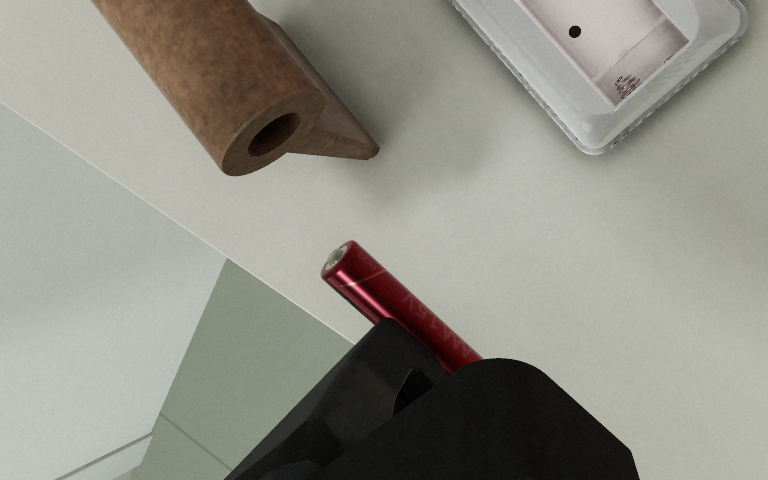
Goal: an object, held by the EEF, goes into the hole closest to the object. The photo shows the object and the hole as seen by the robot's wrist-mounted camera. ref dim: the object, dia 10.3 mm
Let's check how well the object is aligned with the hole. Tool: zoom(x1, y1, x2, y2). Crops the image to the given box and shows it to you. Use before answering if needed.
zoom(140, 40, 510, 410)
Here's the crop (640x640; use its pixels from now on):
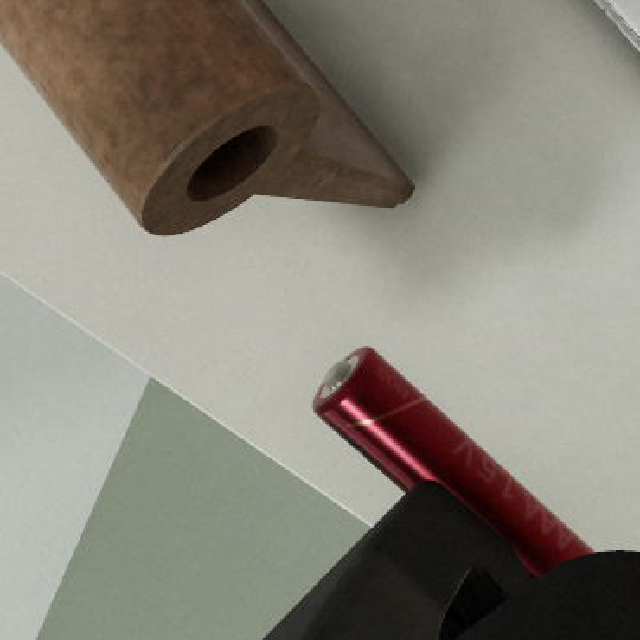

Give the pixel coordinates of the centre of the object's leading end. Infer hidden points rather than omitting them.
(332, 370)

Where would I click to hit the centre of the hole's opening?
(233, 163)

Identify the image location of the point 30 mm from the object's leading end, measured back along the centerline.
(511, 531)

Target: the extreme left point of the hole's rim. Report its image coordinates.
(188, 198)

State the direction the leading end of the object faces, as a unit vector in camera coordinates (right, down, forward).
[-0.70, -0.65, -0.28]

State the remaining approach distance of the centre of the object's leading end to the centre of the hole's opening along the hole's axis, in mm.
29.4 mm

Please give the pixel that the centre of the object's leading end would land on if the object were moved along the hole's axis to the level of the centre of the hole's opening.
(182, 179)

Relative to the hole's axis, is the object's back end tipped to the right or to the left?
right

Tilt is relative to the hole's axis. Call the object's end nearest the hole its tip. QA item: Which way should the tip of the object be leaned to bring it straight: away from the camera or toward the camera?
The tip should be leaned 27° away from the camera.

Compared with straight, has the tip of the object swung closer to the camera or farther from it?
closer

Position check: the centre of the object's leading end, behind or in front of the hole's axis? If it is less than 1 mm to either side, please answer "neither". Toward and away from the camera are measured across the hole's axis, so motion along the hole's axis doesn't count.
in front

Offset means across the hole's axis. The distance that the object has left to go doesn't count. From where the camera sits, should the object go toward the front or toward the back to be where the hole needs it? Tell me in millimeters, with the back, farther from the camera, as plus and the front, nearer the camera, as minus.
+6.1 mm

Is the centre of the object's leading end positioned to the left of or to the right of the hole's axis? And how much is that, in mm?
left, 5.9 mm

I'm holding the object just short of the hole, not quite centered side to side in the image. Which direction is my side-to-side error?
Leftward.
